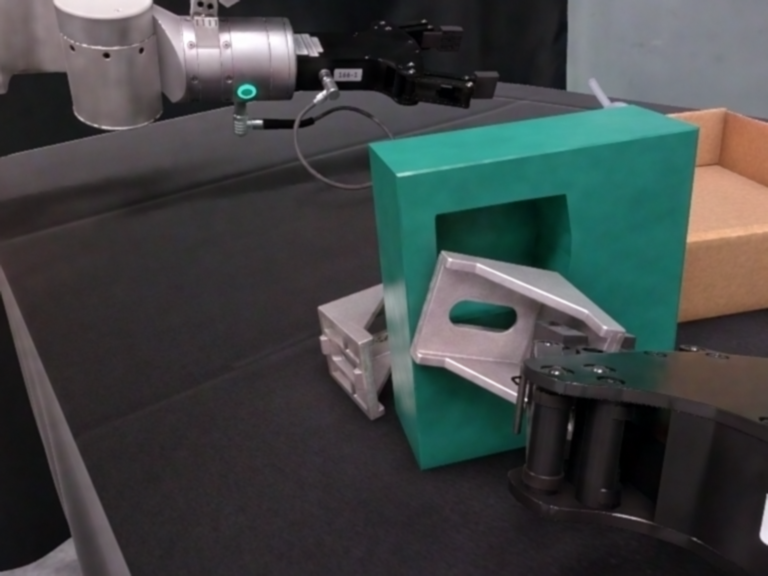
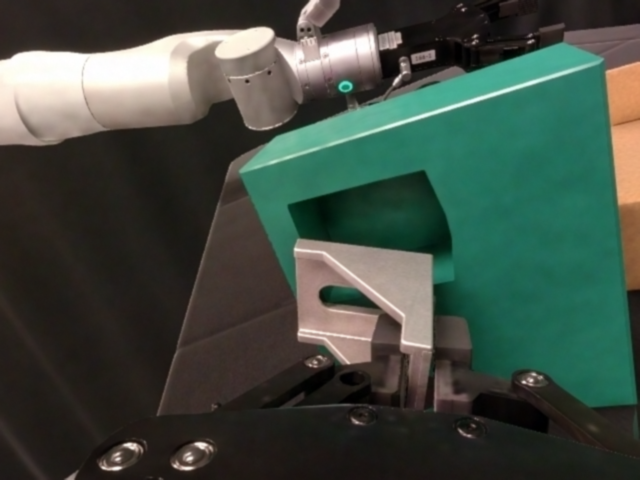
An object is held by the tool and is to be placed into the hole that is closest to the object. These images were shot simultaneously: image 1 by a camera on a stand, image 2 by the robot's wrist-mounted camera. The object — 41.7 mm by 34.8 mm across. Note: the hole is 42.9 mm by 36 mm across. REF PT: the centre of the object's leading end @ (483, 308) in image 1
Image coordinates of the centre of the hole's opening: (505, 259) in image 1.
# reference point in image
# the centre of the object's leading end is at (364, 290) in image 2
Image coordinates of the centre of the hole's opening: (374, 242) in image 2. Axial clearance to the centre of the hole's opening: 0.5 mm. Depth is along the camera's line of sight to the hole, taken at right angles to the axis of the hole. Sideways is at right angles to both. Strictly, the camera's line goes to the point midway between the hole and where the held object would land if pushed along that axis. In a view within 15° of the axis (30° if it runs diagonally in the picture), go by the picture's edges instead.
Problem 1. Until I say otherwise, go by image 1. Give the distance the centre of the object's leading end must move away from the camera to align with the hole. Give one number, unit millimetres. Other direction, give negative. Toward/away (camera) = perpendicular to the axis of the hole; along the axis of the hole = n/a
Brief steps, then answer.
Image 1: leading end at (483, 308), hole at (505, 259)
Image 2: leading end at (364, 290), hole at (374, 242)
Let g be the gap along the axis, d the offset away from image 1's camera, and s the offset to the right in image 1
s ≈ -15.2 mm
In image 1 it looks 6.0 mm out along the axis: 0.53 g + 0.84 d + 0.06 s = 6.0
In image 2 it looks 0.4 mm across the axis (right is positive): 0.9 d + 0.44 s = 0.4
Solving: g = 0.6 mm, d = 7.9 mm
So: -7.9
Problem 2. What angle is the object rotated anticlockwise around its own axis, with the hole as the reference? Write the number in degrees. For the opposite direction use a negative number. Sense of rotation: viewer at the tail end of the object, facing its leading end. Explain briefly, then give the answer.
Across its leading end, its midline runs from (479, 320) to (486, 297)
Matched to the hole, that would run from (483, 319) to (482, 297)
So it's rolled about 20° clockwise
So: -20
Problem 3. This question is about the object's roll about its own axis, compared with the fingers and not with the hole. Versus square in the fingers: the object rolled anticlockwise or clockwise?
clockwise
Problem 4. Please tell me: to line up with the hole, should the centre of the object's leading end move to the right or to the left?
right
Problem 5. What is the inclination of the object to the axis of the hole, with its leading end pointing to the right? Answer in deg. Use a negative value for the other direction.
0
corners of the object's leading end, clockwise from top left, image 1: (433, 289), (538, 305), (529, 327), (426, 312)
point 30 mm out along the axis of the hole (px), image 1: (549, 302)
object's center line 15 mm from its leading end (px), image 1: (501, 331)
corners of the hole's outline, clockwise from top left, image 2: (285, 204), (432, 165), (463, 279), (327, 303)
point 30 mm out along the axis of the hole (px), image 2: (359, 303)
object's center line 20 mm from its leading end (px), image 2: (354, 332)
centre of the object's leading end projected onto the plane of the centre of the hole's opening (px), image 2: (364, 289)
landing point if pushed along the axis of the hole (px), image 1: (482, 308)
